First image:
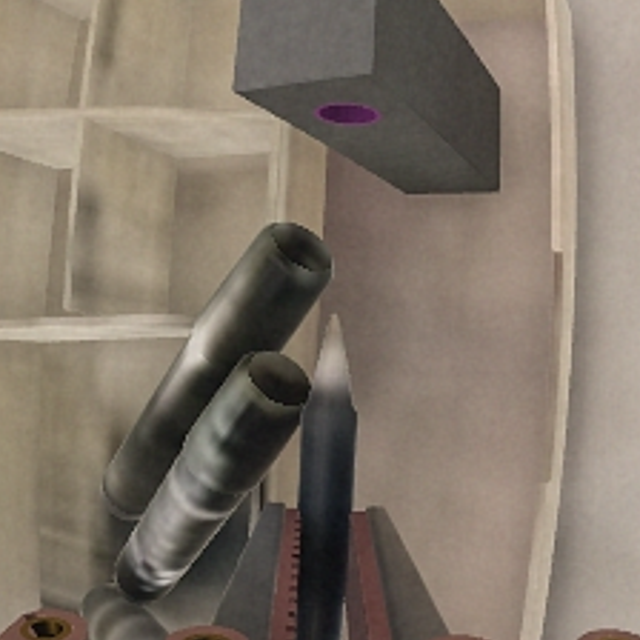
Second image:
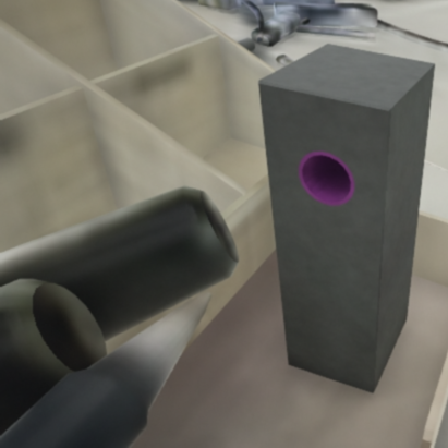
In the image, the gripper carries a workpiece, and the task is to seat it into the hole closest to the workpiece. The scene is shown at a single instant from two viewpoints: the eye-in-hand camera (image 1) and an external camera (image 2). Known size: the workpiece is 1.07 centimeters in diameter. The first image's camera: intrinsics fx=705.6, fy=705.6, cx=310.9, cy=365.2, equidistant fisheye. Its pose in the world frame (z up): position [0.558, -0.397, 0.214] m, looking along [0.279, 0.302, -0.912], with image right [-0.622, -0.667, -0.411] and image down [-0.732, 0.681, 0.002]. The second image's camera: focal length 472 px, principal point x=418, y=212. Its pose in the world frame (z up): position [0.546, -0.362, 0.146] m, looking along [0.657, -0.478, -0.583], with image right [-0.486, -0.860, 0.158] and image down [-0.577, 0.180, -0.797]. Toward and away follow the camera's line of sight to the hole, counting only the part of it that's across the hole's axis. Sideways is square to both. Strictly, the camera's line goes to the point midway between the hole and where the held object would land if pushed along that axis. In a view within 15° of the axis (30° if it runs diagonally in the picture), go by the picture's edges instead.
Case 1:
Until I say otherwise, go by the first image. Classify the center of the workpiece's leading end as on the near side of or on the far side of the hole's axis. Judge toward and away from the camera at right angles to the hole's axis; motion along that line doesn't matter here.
Near side
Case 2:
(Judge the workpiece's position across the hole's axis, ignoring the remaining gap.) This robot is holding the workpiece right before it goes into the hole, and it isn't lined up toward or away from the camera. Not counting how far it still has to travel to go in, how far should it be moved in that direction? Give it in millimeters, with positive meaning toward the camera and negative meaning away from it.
-2.8 mm
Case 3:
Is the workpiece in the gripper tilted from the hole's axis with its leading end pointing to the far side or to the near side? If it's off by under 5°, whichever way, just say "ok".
ok
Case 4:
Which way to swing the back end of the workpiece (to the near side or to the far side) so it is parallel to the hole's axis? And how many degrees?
Near side, 1°
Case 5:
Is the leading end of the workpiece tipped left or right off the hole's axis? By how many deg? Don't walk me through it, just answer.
Left, 1°
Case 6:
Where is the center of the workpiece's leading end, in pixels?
x=334, y=313
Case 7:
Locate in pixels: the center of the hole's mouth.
x=347, y=114
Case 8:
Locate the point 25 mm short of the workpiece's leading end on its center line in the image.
x=328, y=444
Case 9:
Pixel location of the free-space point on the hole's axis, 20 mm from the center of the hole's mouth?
x=342, y=211
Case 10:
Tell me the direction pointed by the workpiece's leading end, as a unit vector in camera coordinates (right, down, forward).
[0.05, -1.00, -0.06]
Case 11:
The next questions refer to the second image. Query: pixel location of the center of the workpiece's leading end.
x=208, y=294
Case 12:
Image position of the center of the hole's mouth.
x=326, y=179
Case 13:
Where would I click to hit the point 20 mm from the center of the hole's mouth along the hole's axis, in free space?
x=277, y=230
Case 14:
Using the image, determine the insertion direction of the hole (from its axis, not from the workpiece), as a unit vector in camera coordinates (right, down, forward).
[0.30, -0.53, 0.80]
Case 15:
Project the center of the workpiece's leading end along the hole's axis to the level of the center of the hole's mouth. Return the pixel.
x=330, y=169
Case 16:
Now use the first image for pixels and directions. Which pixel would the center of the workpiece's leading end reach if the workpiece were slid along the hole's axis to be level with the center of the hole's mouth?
x=346, y=109
